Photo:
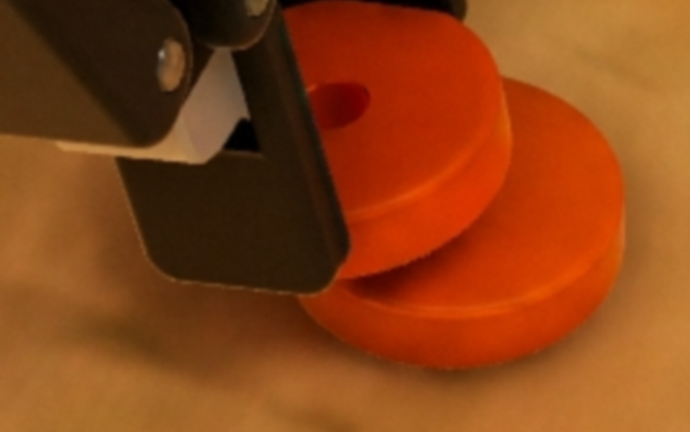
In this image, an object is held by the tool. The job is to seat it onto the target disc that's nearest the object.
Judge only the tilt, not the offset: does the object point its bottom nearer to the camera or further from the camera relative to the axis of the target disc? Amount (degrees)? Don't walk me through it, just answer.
3 degrees nearer

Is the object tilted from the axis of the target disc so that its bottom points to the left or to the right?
Right

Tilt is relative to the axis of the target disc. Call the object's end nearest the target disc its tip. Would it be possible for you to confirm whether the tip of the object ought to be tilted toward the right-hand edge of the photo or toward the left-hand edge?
It ought to be tilted toward the left-hand edge.

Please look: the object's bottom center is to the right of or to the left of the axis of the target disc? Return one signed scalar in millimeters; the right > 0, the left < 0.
-11.2

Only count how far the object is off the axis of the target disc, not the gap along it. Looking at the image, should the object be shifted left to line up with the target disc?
No

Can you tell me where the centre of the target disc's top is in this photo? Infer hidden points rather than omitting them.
[451, 187]

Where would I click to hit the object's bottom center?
[347, 166]

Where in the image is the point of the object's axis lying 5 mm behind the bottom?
[339, 132]

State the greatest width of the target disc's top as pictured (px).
345

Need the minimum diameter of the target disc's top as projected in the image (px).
245

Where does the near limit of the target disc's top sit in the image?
[456, 314]

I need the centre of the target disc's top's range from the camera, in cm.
56.1 cm

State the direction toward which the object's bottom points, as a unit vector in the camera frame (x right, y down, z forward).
[0.15, 0.73, 0.67]

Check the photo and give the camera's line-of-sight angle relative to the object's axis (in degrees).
48

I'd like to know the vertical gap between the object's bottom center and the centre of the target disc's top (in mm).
5.0

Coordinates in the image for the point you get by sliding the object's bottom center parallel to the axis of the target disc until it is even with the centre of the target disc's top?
[348, 199]

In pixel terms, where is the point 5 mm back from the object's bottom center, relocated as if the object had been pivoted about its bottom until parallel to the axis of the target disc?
[345, 133]

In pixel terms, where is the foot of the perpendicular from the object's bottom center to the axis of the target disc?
[450, 154]

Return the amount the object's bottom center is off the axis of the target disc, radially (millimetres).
11.3
